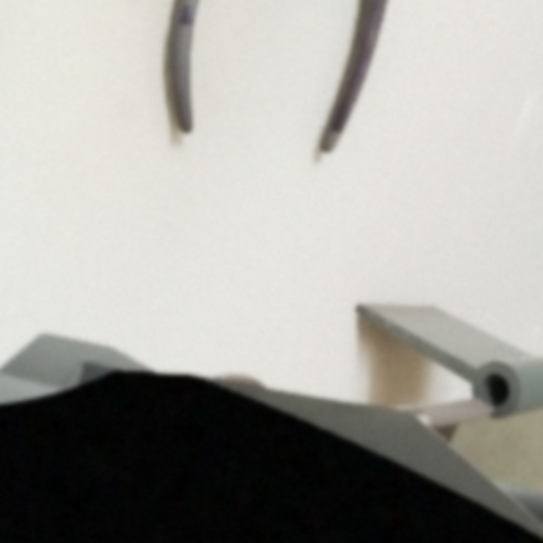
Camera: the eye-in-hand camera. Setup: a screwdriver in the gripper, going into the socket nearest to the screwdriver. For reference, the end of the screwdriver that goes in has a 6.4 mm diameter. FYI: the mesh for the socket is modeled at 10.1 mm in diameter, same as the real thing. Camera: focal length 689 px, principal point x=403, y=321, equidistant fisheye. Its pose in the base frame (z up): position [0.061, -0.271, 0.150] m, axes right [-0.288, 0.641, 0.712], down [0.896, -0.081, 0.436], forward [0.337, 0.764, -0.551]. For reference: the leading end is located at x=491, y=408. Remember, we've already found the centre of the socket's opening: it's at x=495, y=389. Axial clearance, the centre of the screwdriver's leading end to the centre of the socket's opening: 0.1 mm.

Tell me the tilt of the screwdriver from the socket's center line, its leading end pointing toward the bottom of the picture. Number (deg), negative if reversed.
3
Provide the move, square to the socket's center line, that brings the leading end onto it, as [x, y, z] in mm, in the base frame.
[-5.9, 0.6, -1.6]
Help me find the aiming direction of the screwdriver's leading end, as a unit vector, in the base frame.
[0.15, 0.99, 0.00]
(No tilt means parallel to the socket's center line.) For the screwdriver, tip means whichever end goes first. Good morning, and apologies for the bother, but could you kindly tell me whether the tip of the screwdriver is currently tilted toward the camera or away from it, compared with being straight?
Away
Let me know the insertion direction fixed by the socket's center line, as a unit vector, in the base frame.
[0.09, 1.00, 0.00]
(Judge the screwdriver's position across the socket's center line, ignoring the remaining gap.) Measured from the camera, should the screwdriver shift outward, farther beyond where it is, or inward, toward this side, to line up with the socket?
Inward
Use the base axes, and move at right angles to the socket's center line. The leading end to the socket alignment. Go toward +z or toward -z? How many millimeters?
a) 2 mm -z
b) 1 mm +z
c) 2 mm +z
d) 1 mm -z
a
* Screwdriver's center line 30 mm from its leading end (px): x=438, y=414
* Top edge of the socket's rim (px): x=492, y=373
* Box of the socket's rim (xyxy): [481, 373, 509, 406]
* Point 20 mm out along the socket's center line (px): x=460, y=395
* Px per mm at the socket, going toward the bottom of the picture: 3.2
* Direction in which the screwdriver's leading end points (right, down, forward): [0.59, 0.05, 0.81]
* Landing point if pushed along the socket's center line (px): x=492, y=408
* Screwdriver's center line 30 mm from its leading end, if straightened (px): x=436, y=420
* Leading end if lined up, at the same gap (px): x=495, y=389
